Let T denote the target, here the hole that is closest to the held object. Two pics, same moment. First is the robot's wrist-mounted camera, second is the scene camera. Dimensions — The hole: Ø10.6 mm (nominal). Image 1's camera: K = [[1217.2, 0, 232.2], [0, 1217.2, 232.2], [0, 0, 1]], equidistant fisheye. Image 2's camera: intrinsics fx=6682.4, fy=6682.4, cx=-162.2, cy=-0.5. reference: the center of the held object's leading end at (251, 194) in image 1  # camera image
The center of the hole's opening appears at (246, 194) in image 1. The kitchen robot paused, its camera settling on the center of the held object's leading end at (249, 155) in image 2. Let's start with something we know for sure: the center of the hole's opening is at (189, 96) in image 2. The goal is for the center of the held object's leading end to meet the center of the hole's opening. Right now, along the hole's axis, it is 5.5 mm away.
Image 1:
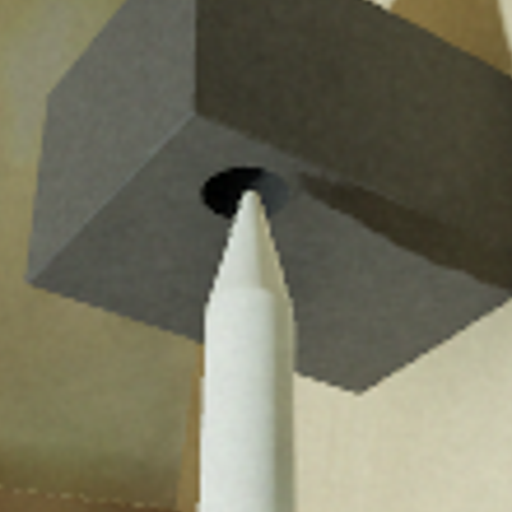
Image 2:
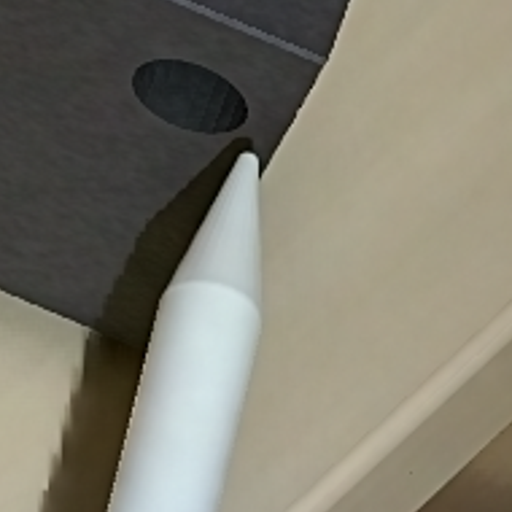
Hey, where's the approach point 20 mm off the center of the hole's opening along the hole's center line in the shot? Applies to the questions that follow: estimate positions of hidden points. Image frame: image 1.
(246, 340)

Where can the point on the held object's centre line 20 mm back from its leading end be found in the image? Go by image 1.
(249, 338)

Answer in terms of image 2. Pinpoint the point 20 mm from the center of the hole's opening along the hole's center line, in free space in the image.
(119, 280)

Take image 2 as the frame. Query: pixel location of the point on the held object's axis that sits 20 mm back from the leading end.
(203, 341)

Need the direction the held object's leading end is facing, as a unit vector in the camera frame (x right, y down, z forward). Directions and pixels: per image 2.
[0.23, -0.77, 0.59]

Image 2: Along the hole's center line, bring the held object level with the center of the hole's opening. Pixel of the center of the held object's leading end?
(268, 105)

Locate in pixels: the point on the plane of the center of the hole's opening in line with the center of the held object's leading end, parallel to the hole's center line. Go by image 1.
(250, 155)

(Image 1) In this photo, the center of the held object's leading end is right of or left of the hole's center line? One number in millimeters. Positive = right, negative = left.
+0.6

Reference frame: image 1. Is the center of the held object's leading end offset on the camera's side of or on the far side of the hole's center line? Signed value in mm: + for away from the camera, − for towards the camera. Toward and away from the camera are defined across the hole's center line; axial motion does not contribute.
-7.3

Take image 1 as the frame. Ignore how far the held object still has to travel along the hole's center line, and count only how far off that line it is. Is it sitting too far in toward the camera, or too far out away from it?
Too far in toward the camera

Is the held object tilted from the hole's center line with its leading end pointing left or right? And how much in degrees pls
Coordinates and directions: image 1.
1° right

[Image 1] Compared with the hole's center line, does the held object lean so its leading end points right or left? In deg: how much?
1° right

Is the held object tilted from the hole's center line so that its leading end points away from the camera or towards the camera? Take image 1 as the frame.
Away

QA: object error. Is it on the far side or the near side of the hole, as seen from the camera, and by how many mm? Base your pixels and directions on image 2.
Near side, 3.2 mm

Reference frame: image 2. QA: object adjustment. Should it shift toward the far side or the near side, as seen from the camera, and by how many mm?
Far side, 3.2 mm
